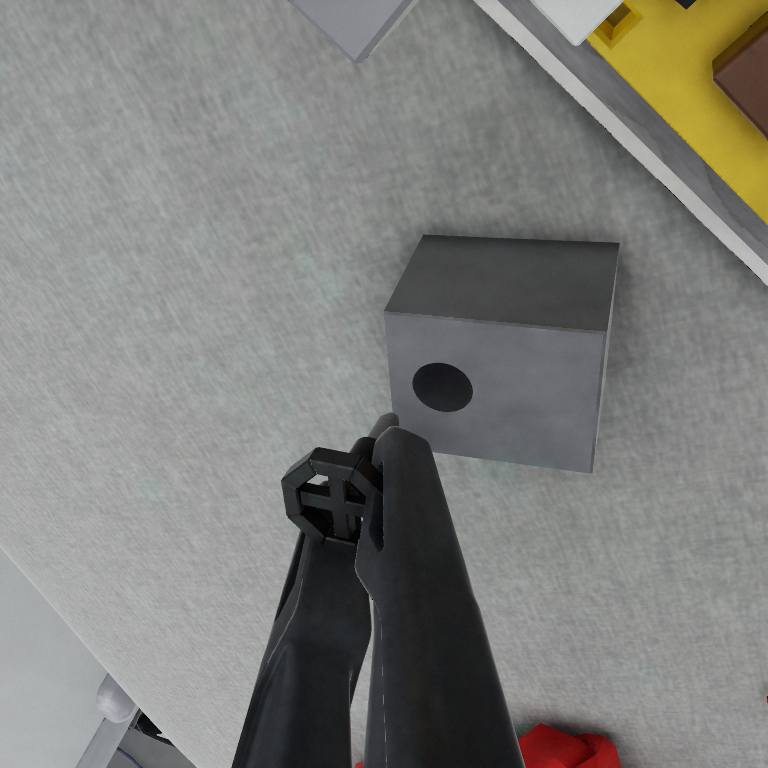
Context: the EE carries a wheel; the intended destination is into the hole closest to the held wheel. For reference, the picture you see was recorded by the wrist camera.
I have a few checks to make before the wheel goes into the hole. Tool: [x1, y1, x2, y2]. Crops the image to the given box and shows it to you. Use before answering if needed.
[300, 290, 580, 570]
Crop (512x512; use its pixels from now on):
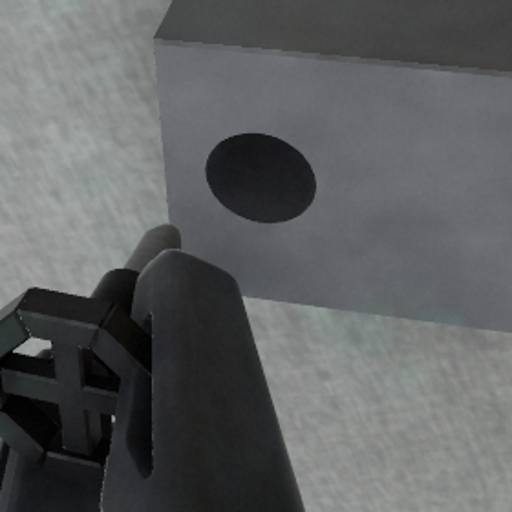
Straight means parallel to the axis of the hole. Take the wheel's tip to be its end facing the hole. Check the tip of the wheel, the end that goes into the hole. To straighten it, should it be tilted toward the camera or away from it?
Toward the camera
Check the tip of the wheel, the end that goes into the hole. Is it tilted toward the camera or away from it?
Away from it
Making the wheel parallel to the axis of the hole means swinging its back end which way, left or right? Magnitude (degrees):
Right, 5°
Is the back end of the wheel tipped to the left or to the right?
left
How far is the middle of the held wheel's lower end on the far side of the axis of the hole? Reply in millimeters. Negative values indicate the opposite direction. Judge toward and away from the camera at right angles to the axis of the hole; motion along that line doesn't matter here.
-1.3
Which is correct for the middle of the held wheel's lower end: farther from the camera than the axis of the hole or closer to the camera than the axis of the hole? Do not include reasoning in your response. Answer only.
Closer
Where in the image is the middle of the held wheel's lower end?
(169,232)
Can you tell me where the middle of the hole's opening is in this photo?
(260,179)
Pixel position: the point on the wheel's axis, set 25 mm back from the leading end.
(78,384)
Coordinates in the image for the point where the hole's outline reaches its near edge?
(277,137)
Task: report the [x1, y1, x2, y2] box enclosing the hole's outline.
[205, 132, 316, 223]
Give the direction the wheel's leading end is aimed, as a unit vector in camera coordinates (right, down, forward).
[0.35, -0.54, 0.77]
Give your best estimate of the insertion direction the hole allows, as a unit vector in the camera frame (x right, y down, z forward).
[0.28, -0.60, 0.75]
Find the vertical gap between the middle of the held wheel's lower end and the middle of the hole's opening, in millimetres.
15.3 mm
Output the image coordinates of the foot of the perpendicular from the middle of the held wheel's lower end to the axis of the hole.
(228,265)
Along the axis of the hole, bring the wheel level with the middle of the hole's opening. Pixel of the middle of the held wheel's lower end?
(205,147)
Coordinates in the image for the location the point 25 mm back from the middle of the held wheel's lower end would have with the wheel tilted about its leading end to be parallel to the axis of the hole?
(98,400)
